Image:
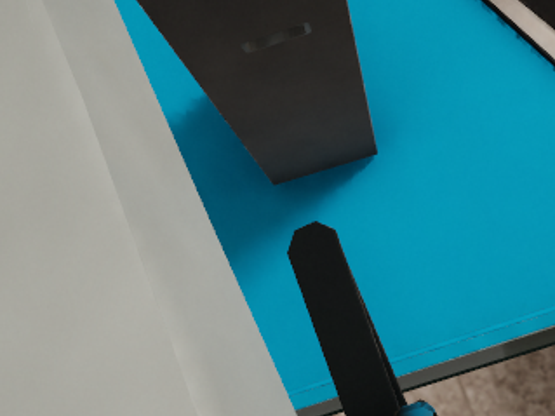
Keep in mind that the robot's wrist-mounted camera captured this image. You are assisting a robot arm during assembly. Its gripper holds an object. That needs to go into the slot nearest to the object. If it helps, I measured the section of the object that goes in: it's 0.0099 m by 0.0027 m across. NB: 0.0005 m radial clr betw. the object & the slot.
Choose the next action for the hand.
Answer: Tilt the object's rear end 6° left and 6° to the near side, pivoting on its leading end. Turn it 16° clockwise, as seen from its rear end. Move the object 3.4 mm right. Then guide it straight in.

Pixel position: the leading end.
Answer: [306, 224]

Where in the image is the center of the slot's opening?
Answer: [276, 38]

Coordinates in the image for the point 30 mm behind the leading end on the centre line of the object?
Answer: [371, 394]

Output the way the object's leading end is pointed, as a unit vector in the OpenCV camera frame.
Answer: [-0.35, -0.93, 0.15]

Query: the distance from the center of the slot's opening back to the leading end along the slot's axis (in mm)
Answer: 34.6 mm

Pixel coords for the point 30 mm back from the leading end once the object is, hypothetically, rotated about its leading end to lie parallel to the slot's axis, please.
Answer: [354, 400]

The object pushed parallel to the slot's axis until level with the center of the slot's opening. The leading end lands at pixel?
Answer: [258, 43]
